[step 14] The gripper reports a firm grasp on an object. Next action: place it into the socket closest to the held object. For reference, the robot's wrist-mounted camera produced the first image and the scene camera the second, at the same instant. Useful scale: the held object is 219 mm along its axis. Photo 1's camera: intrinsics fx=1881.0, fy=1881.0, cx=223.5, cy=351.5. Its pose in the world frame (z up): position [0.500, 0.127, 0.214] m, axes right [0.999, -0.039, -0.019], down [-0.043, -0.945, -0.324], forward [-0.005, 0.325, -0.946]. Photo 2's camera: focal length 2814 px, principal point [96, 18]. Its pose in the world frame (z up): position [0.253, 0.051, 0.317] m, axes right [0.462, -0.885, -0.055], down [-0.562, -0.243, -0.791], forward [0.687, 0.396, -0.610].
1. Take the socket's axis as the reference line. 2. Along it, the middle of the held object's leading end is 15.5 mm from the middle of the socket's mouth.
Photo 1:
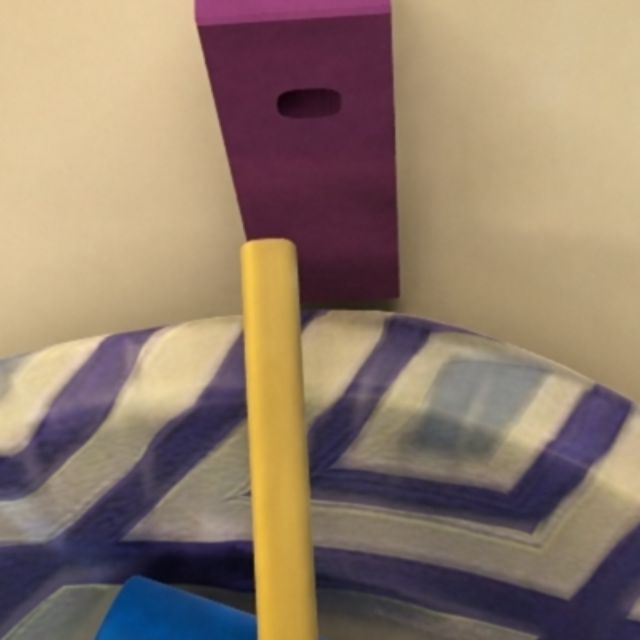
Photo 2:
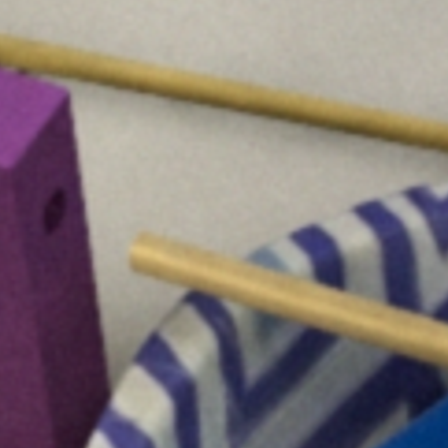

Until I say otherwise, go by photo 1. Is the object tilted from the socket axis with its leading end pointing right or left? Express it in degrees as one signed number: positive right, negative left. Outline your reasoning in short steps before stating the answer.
Leading end at [268, 248]
20 mm back along its center line: [279, 461]
If it were straight, that would be at [274, 461]
The difference has a component of 4.6 px right
At about 11.49 px/mm, that's 4.6 / 11.49 = 0.4 mm
Its tail end leans asin(0.4 / 20) = 1° that way, so its leading end points left
Final answer: -1

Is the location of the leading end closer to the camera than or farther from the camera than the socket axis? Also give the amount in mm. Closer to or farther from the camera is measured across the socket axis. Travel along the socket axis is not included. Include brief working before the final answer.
Photo 1: leading end at [268, 248], socket at [309, 103]
Photo 2: leading end at [136, 250], socket at [54, 211]
Let g be the gap along the axis, d the offset away from photo 1's camera, and s the offset to the right in photo 1
s ≈ -4.3 mm
In photo 1 it looks 12.8 mm out along the axis: 0.9 g + 0.44 d + 0.01 s = 12.8
In photo 2 it looks 1.5 mm across the axis (down is positive): 0.67 d - 0.74 s = 1.5
Solving: g = 15.5 mm, d = -2.5 mm
Final answer: 2.5 mm closer
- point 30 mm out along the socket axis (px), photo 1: [321, 407]
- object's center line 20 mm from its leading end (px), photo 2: [268, 291]
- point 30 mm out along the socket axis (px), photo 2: [245, 273]
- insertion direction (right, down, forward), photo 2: [-0.88, -0.25, 0.41]
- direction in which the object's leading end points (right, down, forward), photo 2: [-0.89, -0.24, 0.40]
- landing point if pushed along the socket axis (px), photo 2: [38, 217]
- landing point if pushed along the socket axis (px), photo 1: [263, 93]

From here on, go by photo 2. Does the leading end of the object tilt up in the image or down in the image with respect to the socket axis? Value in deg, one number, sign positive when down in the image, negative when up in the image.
1

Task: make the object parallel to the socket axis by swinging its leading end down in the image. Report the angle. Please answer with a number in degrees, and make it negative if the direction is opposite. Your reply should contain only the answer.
-1

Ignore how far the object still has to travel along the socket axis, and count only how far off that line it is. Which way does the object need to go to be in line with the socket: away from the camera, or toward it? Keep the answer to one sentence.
It needs to go away from the camera.

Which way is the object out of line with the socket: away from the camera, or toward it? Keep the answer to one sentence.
It is out of line toward the camera.

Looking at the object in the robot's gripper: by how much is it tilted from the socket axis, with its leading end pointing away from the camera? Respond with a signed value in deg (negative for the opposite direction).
-1

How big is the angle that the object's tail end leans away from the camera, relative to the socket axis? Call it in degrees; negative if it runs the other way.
1
